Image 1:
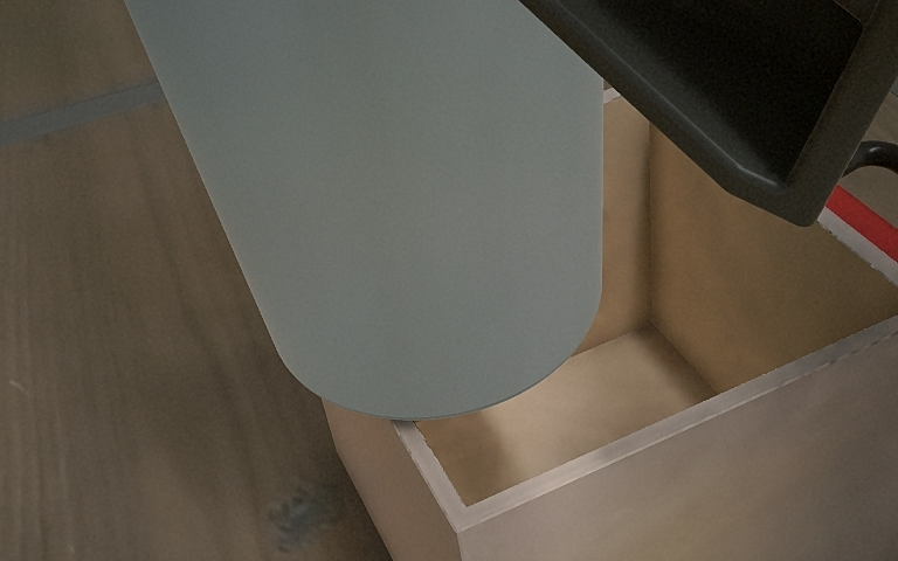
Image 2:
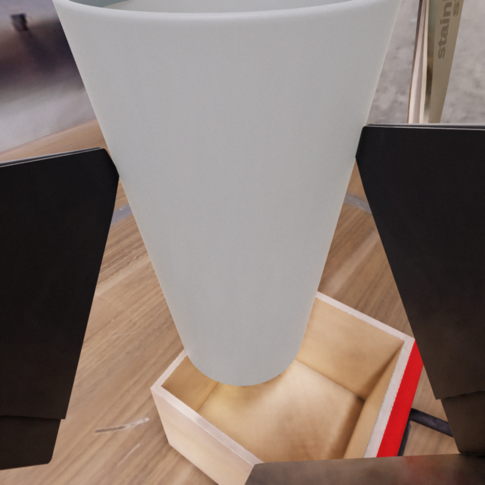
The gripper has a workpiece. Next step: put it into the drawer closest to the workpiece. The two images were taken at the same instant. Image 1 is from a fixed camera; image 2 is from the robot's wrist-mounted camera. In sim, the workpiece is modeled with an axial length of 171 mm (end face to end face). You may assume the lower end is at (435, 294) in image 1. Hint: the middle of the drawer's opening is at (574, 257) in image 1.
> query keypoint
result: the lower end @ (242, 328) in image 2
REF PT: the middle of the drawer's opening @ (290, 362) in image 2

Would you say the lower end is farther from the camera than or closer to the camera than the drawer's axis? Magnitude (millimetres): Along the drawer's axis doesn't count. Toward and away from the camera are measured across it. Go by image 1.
closer, 11.8 mm

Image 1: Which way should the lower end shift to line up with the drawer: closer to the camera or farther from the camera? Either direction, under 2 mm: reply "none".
farther

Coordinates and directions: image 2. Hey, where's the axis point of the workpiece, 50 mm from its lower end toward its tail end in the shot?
(240, 274)

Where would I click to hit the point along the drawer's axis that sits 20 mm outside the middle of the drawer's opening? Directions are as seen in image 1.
(570, 186)

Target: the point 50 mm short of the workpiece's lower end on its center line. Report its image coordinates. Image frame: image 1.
(396, 106)

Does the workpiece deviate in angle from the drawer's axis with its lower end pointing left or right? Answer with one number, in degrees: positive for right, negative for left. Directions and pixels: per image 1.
1

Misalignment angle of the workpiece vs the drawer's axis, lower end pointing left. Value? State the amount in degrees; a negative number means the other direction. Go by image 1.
-1

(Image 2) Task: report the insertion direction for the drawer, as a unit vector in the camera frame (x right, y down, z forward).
[-0.04, 0.73, 0.69]

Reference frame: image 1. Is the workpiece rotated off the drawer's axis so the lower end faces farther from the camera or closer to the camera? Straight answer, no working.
farther

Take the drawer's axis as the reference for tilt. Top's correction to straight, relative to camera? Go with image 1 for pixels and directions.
3° away from the camera.

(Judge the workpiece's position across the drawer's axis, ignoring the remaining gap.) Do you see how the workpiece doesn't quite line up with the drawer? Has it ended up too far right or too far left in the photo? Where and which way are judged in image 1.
It's ended up too far left.

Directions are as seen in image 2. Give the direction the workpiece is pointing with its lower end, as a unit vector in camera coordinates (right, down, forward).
[0.02, 0.72, 0.70]

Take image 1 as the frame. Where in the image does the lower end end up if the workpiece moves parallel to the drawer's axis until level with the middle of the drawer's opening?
(437, 308)

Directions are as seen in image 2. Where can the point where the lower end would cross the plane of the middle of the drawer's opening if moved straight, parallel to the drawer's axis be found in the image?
(242, 331)
